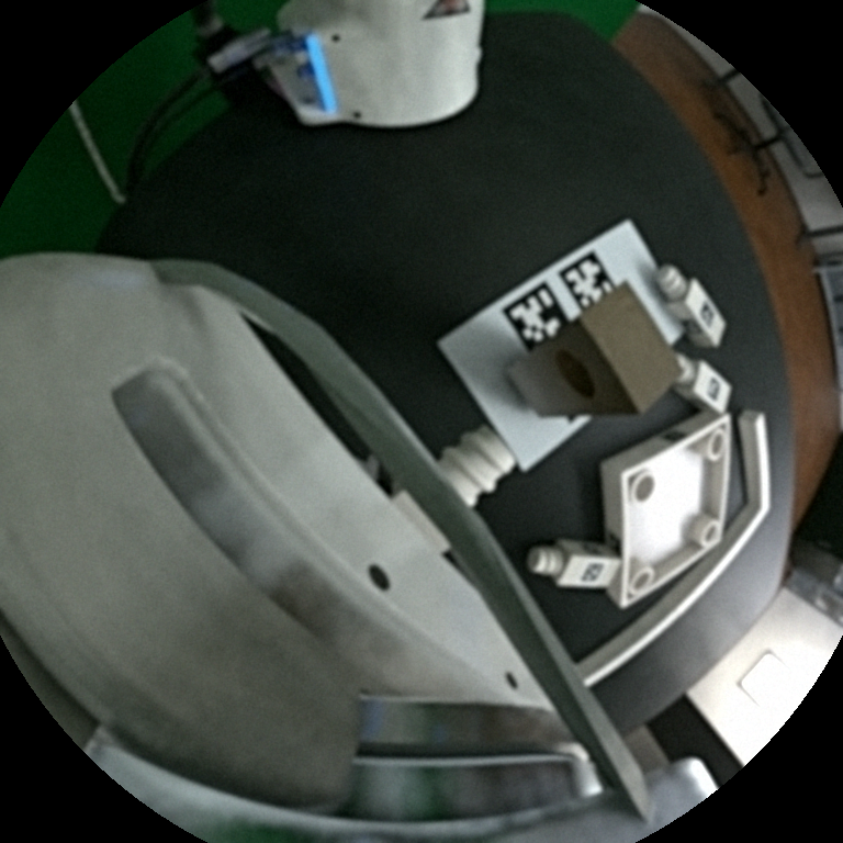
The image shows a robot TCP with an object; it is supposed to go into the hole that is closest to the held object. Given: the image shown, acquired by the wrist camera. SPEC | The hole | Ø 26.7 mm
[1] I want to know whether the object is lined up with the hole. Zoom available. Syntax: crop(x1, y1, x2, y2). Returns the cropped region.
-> crop(360, 300, 670, 610)
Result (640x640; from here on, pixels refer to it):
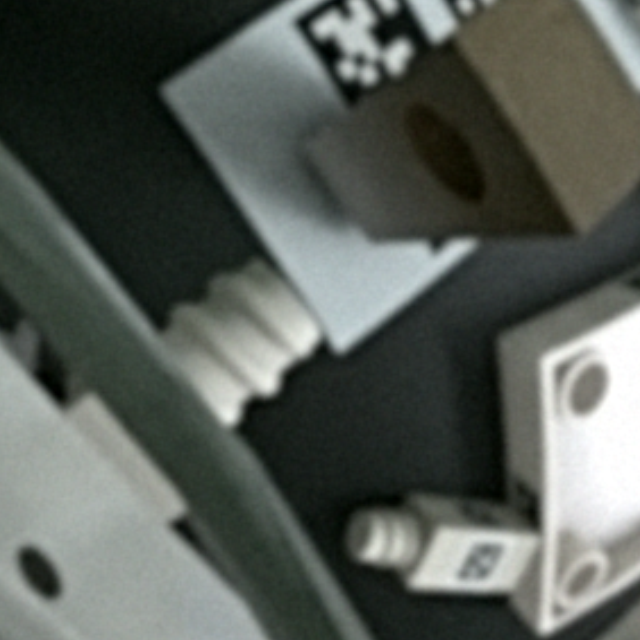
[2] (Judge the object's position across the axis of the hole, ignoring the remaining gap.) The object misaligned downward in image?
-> Yes
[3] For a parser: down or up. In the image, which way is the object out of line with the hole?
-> down
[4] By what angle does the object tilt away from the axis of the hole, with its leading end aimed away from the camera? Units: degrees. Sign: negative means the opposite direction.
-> 1
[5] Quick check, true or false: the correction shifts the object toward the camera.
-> False
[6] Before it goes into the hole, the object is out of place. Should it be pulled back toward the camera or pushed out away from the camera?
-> Pushed out
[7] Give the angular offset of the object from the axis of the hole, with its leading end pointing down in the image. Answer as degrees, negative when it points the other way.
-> -3
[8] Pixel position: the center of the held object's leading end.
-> (288, 297)
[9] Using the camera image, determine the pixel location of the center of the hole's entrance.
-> (444, 155)
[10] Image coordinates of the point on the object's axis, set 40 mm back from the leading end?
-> (127, 424)
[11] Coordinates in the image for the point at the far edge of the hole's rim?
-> (427, 169)
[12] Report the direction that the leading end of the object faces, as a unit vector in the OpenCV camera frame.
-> [0.78, -0.62, -0.01]
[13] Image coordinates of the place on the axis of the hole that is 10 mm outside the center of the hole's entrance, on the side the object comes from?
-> (412, 180)
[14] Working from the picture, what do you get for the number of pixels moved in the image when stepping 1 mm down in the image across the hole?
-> 4.6
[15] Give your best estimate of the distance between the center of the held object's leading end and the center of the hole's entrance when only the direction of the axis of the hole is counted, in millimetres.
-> 47.7 mm
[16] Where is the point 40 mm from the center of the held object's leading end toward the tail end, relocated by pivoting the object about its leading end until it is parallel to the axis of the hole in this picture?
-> (122, 416)
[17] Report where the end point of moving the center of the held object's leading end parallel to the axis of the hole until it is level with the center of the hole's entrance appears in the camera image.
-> (466, 159)
